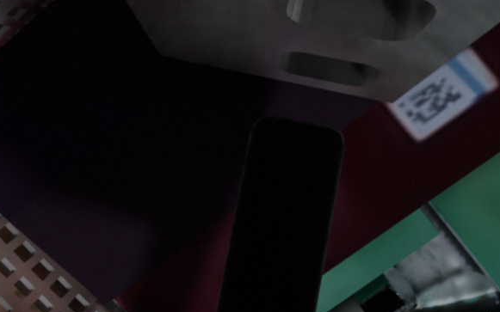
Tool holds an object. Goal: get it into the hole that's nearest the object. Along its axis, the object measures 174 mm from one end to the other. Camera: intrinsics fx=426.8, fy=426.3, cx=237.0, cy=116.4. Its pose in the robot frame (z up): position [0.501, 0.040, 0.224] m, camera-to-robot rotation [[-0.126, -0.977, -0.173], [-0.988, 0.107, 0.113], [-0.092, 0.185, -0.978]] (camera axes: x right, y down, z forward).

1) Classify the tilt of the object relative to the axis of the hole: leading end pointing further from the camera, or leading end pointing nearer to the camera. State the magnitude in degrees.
0 degrees
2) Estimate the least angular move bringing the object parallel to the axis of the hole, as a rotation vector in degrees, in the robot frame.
[0, 0, -1]
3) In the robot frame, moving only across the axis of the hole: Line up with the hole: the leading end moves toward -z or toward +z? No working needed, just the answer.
+z
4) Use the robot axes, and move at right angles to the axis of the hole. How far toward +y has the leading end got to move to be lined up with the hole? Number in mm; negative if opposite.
-4.1
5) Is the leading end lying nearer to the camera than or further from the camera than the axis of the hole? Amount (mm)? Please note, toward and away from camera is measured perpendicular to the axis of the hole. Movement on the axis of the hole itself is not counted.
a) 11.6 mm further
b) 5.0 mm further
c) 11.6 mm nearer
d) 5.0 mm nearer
b
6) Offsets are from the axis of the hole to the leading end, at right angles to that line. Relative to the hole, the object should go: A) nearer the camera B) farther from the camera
A
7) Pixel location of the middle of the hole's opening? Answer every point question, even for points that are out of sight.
(326, 69)
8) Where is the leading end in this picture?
(298, 122)
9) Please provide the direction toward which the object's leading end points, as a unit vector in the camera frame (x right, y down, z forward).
[0.21, -0.96, 0.19]
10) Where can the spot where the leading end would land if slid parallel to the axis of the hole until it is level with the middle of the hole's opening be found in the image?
(309, 73)
